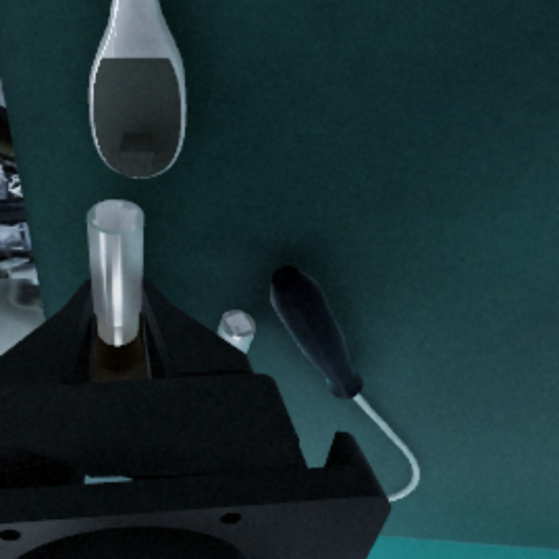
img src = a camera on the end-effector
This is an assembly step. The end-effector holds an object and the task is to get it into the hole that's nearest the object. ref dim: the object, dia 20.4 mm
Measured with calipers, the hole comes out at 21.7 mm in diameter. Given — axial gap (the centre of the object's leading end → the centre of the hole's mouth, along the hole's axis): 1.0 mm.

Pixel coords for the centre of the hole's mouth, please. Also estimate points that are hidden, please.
[117, 347]
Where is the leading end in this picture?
[118, 329]
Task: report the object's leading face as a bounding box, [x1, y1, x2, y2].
[98, 313, 138, 346]
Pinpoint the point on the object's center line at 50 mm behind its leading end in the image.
[116, 245]
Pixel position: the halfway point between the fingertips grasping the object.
[117, 290]
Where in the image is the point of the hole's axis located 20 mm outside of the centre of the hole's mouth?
[117, 321]
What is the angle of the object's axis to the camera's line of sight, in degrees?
38 degrees
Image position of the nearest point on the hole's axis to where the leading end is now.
[117, 346]
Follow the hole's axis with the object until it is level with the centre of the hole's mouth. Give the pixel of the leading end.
[118, 331]
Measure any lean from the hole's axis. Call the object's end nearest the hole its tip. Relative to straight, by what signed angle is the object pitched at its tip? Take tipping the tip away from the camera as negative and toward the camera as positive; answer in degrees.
+5°
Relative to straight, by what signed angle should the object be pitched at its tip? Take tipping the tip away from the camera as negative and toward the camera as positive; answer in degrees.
-5°
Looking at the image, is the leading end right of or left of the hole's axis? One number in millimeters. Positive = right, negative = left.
0.4
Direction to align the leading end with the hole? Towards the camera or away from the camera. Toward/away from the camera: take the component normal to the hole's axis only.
Towards
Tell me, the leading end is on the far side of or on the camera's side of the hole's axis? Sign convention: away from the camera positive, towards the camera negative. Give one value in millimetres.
8.3
